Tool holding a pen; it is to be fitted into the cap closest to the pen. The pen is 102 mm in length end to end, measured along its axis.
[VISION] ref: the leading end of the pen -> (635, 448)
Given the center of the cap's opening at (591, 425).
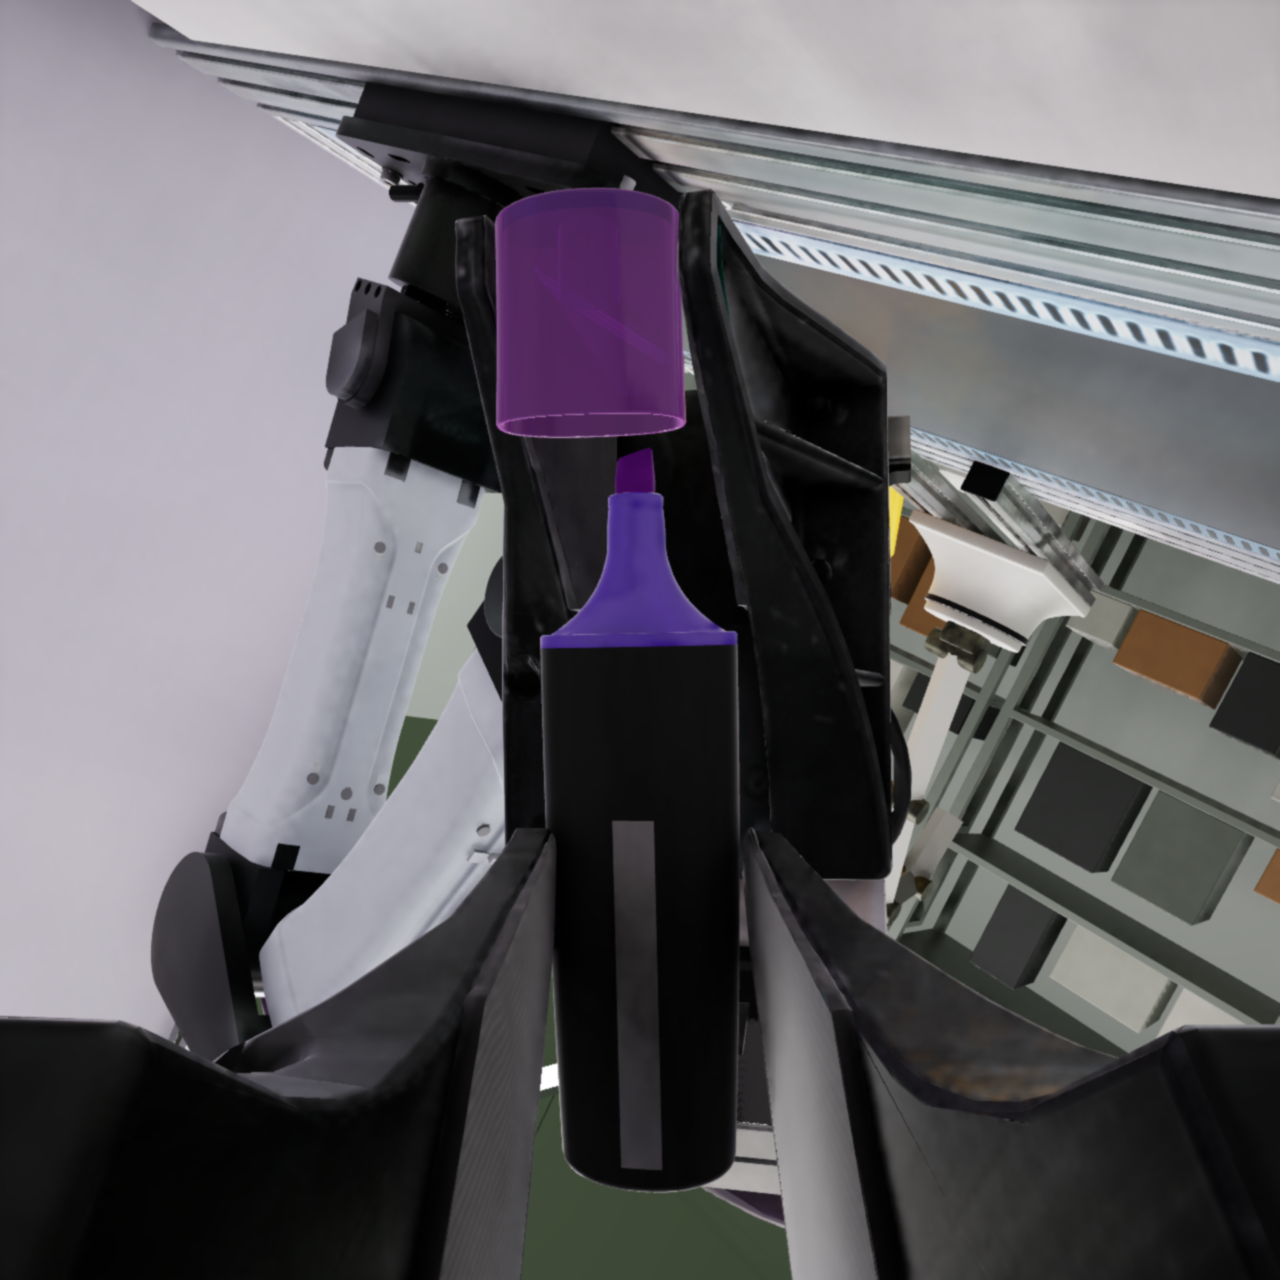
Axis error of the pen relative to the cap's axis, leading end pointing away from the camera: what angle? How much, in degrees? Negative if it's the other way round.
0
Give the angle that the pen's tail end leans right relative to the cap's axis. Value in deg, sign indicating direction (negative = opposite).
0
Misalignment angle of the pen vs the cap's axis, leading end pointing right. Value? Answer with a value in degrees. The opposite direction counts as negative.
0
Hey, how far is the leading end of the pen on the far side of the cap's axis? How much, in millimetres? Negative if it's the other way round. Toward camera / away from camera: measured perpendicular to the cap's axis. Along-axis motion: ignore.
-2.9
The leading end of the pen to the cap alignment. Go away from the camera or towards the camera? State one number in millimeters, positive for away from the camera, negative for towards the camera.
2.9
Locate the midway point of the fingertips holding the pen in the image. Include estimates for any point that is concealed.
(643, 814)
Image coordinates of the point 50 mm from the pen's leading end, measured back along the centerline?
(642, 805)
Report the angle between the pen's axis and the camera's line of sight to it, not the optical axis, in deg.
80 degrees
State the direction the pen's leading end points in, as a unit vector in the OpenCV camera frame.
[-0.02, -1.00, 0.00]
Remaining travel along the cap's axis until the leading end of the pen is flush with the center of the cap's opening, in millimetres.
3.8 mm
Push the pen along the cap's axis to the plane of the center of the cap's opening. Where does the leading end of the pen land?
(634, 421)
